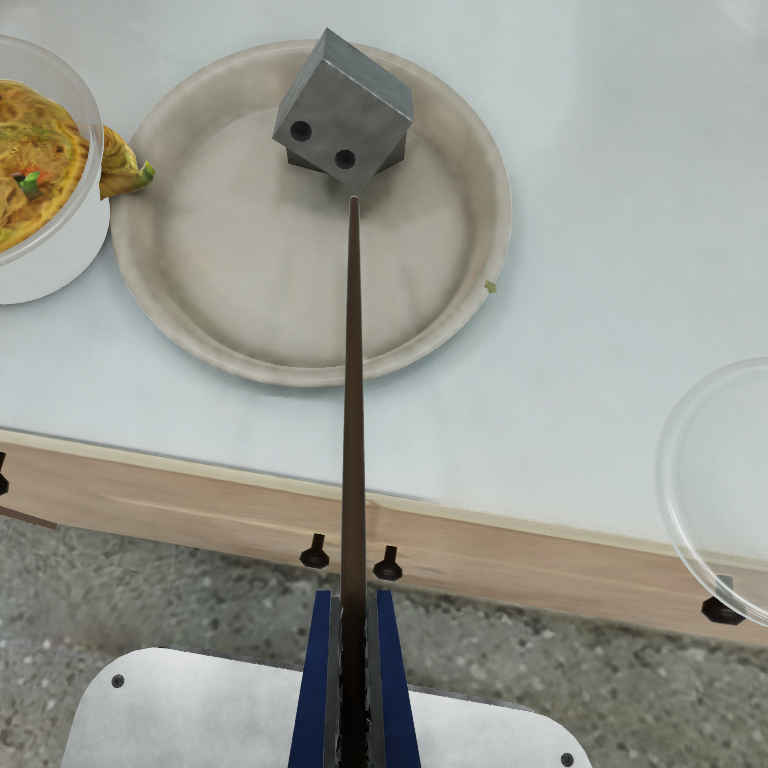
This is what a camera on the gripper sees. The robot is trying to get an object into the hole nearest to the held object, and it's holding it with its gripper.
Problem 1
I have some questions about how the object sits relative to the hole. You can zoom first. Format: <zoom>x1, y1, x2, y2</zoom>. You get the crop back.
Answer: <zoom>280, 140, 400, 260</zoom>
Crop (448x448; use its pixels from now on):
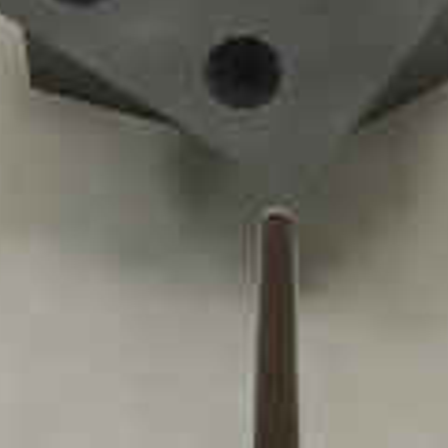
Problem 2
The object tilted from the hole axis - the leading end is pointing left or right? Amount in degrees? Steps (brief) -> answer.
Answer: Leading end at (277, 219)
30 mm back along its center line: (276, 397)
If it were straight, that would be at (272, 370)
The difference has a component of 5.8 px right
At about 9.55 px/mm, that's 5.8 / 9.55 = 0.6 mm
Its rear end leans asin(0.6 / 30) = 1° that way, so its leading end points left
Answer: left, 1°
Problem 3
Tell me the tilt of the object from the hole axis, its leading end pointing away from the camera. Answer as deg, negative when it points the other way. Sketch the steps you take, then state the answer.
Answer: If it were straight, the object would be seen about 31° from end-on
It's seen about 37° from end-on
Its rear end leans 37 - 31 = 6° away from the camera, so its leading end points toward the camera
Answer: -6
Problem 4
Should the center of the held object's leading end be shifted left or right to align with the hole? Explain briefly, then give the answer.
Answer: Leading end at (277, 219), hole at (243, 73)
Gap along the axis ≈ 32.5 mm
Pushed straight in, it lands at (281, 77)
Its miss has a component of 38.6 px right
Scale that way ≈ 8.28 px/mm
Offset = 38.6 / 8.28 = 4.7 mm
Answer: left
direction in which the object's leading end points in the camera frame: [-0.02, -0.79, 0.61]
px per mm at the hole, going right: 8.3
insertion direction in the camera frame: [-0.01, -0.71, 0.70]
